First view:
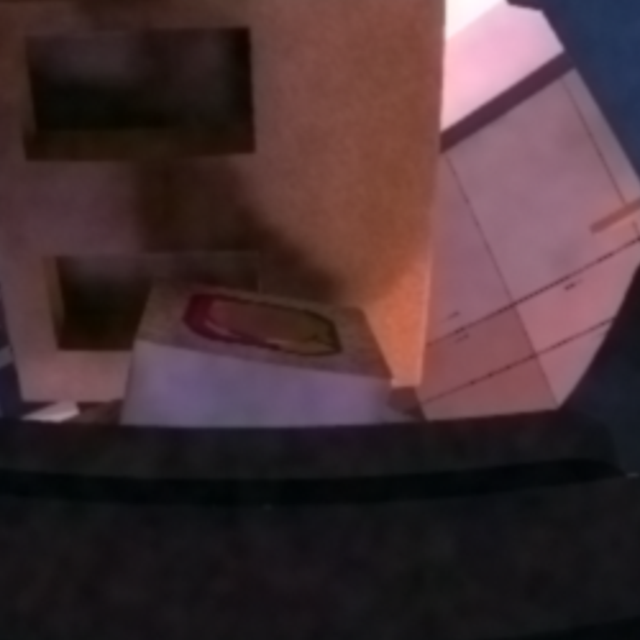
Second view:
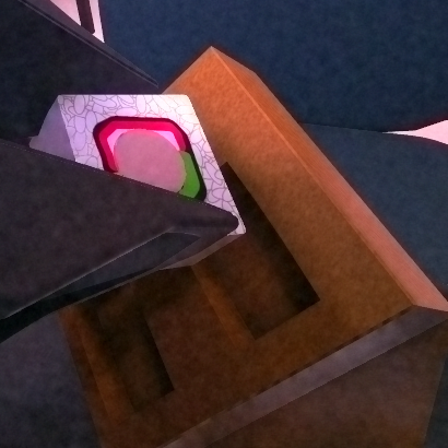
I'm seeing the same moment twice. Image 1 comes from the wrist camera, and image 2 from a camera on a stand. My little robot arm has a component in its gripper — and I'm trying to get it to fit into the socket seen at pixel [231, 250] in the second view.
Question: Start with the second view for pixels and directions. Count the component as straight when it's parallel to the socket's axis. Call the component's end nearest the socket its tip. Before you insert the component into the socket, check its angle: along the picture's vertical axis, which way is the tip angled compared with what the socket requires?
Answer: Up
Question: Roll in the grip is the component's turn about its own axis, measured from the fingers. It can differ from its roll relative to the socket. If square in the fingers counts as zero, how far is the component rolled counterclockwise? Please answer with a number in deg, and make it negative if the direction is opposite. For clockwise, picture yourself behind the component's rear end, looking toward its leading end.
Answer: -10.3
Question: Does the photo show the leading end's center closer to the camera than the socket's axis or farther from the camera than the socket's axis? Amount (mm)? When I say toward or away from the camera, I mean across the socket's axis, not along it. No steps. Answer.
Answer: Farther, 10.1 mm
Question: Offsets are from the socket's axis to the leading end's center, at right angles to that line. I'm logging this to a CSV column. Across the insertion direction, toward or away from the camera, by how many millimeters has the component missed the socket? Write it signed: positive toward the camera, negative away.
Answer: -10.1
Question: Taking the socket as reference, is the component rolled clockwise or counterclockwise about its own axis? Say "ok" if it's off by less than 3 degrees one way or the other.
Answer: Clockwise
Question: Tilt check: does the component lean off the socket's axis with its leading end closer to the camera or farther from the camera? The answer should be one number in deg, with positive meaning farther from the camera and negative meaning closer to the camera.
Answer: -14.9
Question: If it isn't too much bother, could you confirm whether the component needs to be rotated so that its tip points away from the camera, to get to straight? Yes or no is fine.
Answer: Yes
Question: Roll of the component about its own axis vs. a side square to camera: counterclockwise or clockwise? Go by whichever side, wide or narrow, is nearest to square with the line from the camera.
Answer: Counterclockwise
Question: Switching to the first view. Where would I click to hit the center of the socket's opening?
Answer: [153, 304]
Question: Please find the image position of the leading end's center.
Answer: [248, 348]
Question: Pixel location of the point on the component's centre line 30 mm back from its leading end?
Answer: [250, 412]
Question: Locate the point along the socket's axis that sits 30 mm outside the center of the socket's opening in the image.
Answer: [144, 419]
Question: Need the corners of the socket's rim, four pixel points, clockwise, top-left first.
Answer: [40, 254], [258, 248], [261, 347], [57, 351]
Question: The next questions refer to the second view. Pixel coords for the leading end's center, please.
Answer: [191, 179]
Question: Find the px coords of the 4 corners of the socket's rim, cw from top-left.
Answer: [163, 214], [228, 160], [322, 299], [236, 352]
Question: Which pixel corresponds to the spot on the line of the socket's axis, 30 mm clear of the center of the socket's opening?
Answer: [154, 232]
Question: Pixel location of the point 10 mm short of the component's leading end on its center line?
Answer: [157, 181]
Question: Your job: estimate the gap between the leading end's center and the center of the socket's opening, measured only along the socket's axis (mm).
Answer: 8.7 mm
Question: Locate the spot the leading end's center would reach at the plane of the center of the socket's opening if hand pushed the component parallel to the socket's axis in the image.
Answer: [210, 186]
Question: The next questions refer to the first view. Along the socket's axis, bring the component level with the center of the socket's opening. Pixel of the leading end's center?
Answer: [246, 318]
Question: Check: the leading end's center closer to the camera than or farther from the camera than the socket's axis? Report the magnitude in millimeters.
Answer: Farther, 3.2 mm
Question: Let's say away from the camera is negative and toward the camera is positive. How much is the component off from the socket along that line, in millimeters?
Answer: -3.2 mm
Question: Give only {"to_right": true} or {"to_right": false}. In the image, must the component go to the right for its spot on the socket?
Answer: {"to_right": false}
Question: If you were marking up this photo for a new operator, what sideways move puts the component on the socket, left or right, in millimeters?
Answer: Left, 17.0 mm
